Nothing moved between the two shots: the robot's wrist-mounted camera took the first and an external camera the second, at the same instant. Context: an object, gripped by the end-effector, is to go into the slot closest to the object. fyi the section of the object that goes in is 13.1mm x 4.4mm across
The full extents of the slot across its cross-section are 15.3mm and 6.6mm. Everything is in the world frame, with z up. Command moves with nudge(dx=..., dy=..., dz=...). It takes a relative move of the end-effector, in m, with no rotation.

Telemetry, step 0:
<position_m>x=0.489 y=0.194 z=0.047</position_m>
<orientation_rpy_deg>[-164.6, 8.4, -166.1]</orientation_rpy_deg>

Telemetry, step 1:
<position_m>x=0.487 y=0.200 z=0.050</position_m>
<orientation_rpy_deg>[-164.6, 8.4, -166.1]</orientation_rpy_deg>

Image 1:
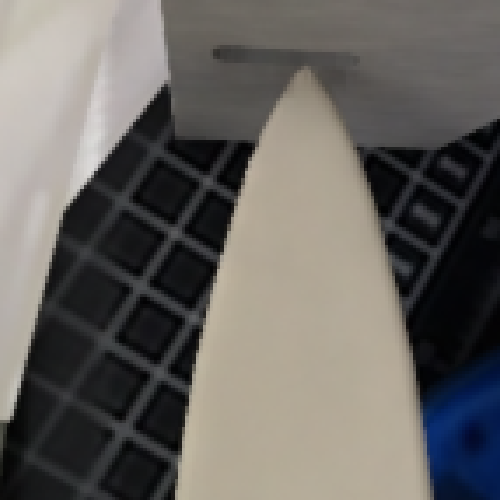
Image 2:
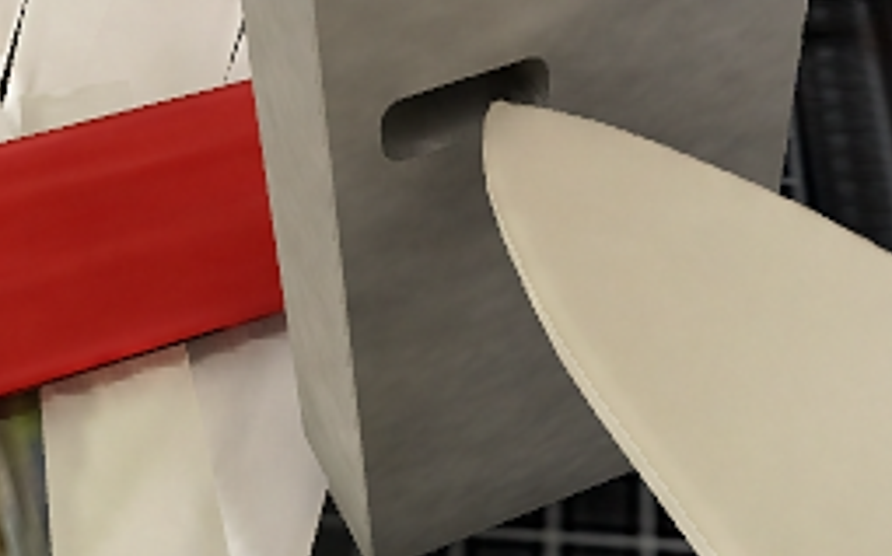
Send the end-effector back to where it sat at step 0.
nudge(dx=0.002, dy=-0.006, dz=-0.003)

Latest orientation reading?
[-164.6, 8.4, -166.1]
